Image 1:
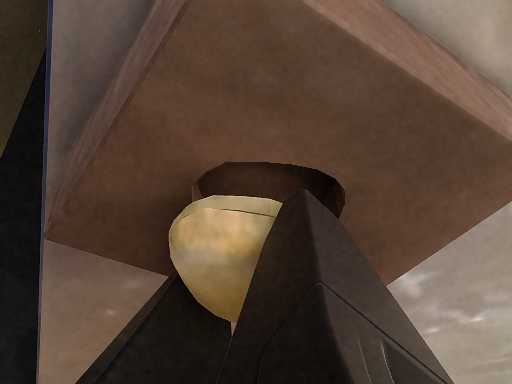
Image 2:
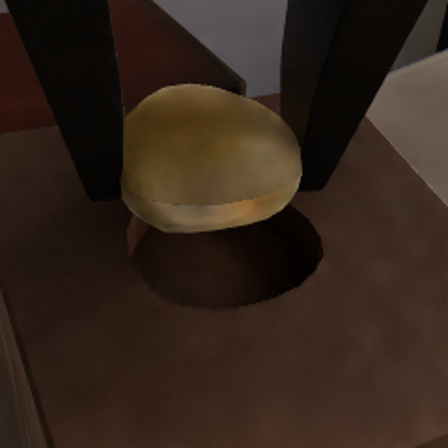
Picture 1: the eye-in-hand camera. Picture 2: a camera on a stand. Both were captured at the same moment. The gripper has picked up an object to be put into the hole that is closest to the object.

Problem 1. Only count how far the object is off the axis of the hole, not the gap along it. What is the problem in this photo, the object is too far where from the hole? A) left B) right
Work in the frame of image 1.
A
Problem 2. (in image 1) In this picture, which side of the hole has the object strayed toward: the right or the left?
It has strayed toward the left.
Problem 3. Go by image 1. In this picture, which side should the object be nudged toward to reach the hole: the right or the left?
It should be nudged toward the right.
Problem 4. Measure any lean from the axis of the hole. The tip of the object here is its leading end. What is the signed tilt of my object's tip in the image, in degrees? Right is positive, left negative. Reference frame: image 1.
5.7°
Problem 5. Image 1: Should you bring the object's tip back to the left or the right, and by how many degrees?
The left, 5.7°
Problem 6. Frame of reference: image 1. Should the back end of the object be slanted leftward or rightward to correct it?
It should be slanted rightward.
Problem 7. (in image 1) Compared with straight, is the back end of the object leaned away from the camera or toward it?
Toward the camera
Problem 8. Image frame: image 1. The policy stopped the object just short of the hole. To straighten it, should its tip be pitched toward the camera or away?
Its tip should be pitched toward the camera.
